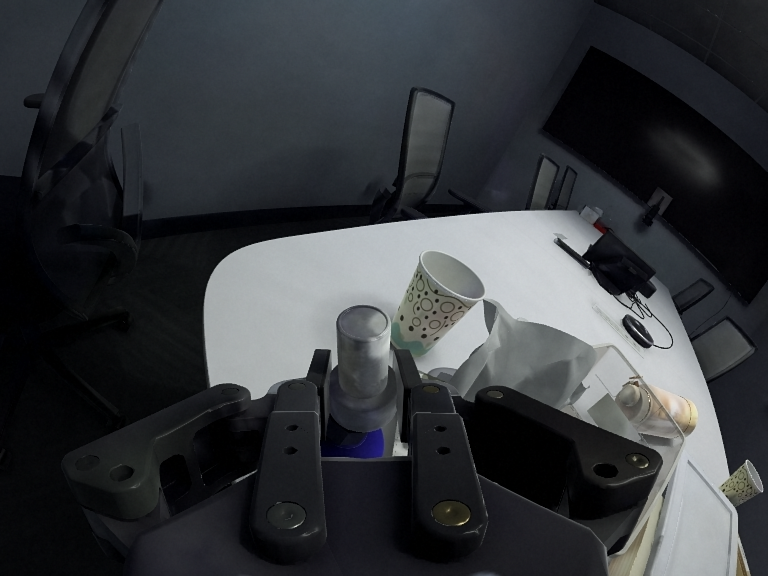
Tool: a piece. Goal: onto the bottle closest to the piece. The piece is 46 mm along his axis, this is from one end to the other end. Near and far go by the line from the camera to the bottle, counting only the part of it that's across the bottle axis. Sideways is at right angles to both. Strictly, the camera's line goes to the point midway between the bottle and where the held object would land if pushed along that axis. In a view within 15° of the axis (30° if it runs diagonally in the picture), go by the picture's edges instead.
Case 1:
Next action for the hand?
Swing the piece's tail end 20 degrees to the right and 11 degrees further from the camera, pivoting on its leading end. Move the piece 1.9 mm to the left and 1.6 mm nearer to the camera. Then push it straight on.

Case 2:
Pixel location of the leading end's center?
[362, 403]

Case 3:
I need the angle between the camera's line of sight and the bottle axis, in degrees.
39 degrees

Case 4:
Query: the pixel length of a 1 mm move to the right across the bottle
2.4

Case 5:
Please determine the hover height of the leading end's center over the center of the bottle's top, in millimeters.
6.0 mm

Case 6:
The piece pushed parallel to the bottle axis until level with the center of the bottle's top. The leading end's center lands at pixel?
[357, 410]

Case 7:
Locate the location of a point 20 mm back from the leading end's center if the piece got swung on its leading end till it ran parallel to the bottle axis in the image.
[383, 375]

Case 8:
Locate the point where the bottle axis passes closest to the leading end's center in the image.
[357, 403]

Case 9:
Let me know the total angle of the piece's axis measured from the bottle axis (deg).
22 degrees
